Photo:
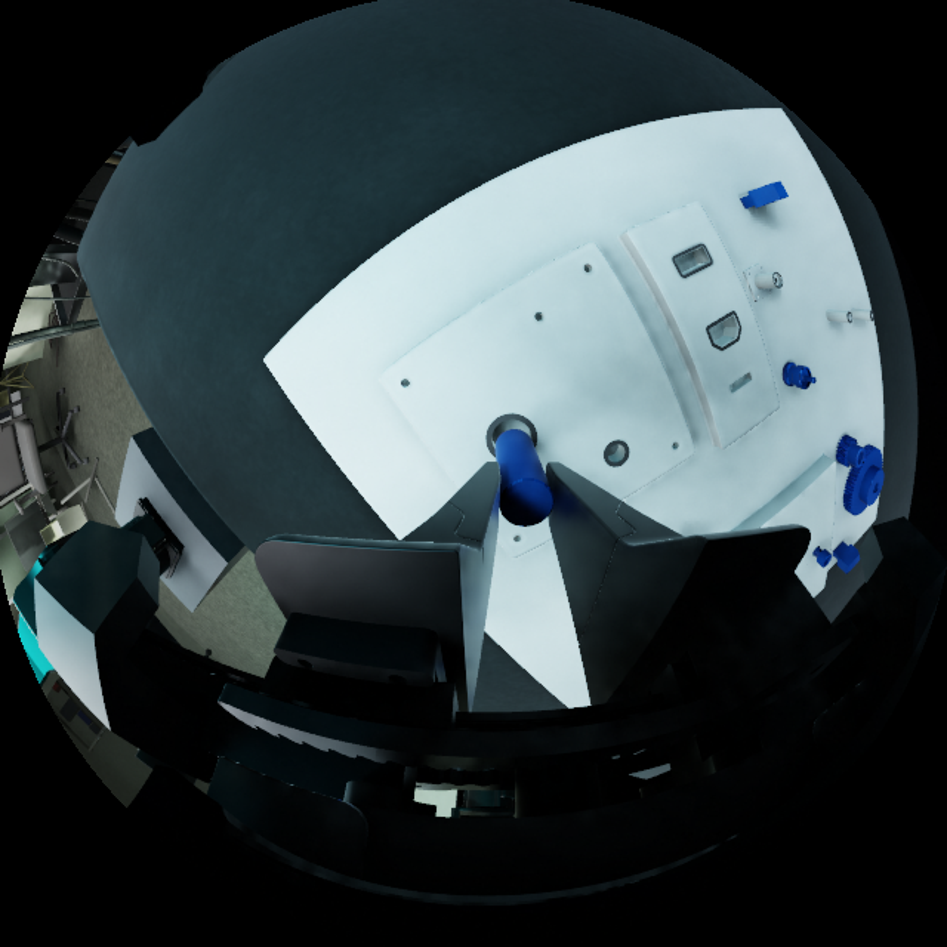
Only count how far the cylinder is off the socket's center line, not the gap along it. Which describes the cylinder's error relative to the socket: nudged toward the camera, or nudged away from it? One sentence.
It's nudged away from the camera.
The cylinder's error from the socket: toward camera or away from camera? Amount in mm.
Away from camera, 2.7 mm.
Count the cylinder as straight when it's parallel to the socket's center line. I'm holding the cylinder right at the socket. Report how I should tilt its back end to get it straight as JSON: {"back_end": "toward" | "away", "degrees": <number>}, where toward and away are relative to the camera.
{"back_end": "toward", "degrees": 2}
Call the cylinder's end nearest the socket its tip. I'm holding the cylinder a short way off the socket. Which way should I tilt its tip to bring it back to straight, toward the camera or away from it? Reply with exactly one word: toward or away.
away
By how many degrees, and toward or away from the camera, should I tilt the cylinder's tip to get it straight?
2 degrees, away from the camera.
